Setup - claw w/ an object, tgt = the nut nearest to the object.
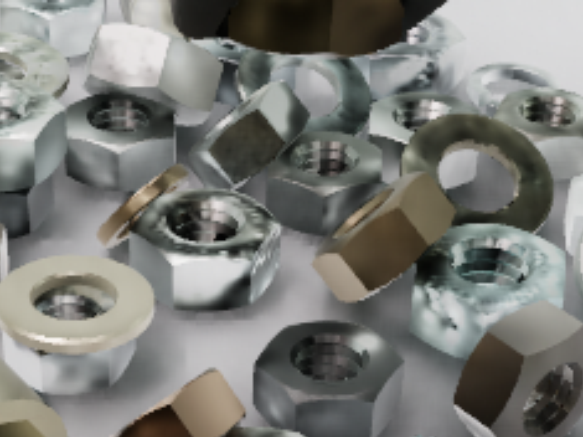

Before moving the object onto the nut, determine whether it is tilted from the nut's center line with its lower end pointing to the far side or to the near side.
Near side
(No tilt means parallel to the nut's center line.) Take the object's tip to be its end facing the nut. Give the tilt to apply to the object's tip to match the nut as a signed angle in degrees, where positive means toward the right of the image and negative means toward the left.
+2°
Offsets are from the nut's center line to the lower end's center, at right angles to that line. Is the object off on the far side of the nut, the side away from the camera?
Yes
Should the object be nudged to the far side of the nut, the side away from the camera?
No
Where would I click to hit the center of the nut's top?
(329, 357)
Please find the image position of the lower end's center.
(301, 39)
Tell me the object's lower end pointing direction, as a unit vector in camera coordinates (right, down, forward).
[-0.06, 0.87, 0.49]
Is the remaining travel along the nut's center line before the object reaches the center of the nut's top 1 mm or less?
No
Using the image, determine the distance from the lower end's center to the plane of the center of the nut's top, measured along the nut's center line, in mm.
29.6
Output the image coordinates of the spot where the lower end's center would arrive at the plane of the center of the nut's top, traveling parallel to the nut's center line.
(288, 328)
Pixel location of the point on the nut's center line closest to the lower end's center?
(349, 65)
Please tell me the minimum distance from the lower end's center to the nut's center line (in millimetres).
6.0
